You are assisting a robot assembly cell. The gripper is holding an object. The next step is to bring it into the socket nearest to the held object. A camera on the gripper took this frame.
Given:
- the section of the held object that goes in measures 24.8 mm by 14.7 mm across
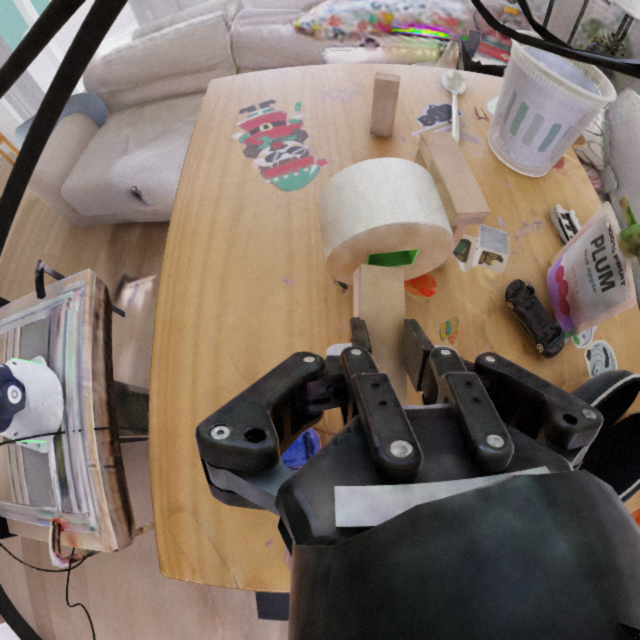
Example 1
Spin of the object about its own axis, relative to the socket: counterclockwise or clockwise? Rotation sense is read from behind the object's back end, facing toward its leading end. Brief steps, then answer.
Across its leading end, its midline runs from [356, 268] to [398, 272]
Matched to the socket, that would run from [355, 270] to [400, 271]
So it's rolled about 13° clockwise
Answer: clockwise
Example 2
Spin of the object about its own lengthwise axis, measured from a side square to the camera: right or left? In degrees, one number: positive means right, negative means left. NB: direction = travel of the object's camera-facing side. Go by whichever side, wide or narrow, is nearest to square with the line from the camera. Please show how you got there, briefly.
Across its leading end, its midline runs from [356, 268] to [398, 272]
Square to the camera, that would run from [355, 271] to [400, 270]
So it's rolled about 20° right
Answer: 20
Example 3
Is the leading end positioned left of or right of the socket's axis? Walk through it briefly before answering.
Leading end at [378, 270], socket at [391, 259]
Gap along the axis ≈ 12.4 mm
Pushed straight in, it lands at [373, 251]
Its miss has a component of 15.5 px left
Scale that way ≈ 1.68 px/mm
Offset = 15.5 / 1.68 = 9.2 mm
Answer: left
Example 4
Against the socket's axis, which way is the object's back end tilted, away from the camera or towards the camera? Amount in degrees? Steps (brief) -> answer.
If it were straight, the object would be seen about 66° from end-on
It's seen about 69° from end-on
Its back end leans 69 - 66 = 3° away from the camera, so its leading end points towards the camera
Answer: away, 3 deg
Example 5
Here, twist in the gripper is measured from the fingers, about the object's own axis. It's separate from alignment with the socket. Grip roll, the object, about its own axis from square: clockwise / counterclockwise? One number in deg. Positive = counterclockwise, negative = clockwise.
-10
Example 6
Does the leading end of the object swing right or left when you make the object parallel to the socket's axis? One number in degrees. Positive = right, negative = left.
-9
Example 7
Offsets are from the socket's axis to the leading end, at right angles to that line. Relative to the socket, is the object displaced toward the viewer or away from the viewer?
Toward the viewer
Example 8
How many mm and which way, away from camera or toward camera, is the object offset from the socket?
15.7 mm toward the camera.
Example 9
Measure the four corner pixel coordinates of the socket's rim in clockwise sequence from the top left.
[369, 254], [417, 249], [411, 264], [367, 269]
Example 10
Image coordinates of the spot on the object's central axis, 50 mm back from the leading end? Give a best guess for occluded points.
[379, 361]
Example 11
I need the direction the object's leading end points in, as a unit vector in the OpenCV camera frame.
[0.02, -0.97, 0.22]
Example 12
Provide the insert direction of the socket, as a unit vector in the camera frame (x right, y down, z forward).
[-0.12, -0.95, 0.30]
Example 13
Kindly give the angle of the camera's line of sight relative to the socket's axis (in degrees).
64 deg
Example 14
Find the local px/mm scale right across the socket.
1.6
